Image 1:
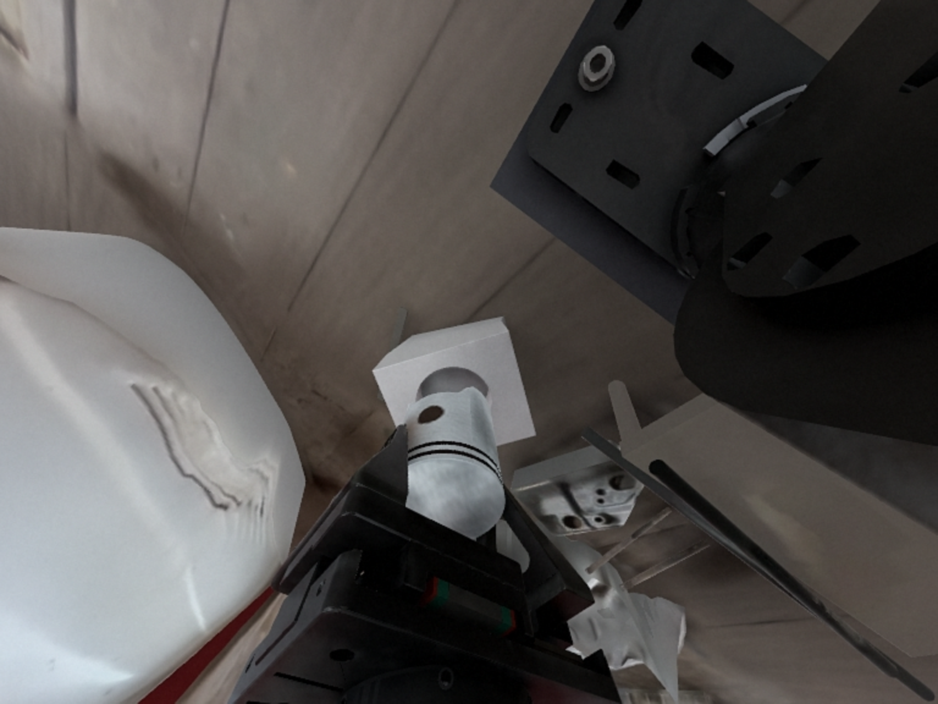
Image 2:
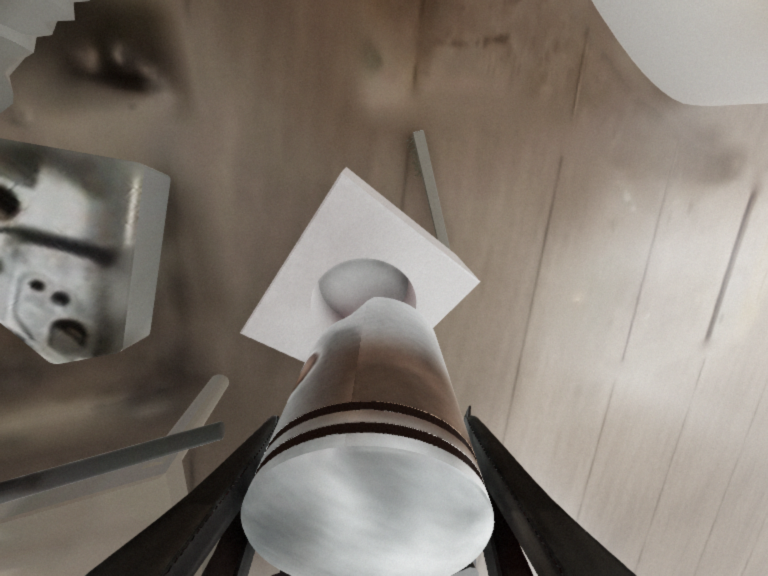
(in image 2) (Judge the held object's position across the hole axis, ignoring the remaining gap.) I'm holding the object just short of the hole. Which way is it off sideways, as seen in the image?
Right.

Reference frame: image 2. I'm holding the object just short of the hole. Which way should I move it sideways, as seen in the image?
Left.

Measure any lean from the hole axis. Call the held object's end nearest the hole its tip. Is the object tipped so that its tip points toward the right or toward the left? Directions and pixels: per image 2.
Its tip points toward the right.

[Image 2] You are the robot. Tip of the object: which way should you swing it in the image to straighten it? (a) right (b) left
b

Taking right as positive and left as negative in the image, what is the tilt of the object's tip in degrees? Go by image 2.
4.6°

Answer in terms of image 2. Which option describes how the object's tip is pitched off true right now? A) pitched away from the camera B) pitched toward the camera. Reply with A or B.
A

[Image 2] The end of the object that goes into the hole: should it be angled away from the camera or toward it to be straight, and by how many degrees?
Toward the camera, 6.1°

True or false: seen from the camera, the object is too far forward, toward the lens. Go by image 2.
False
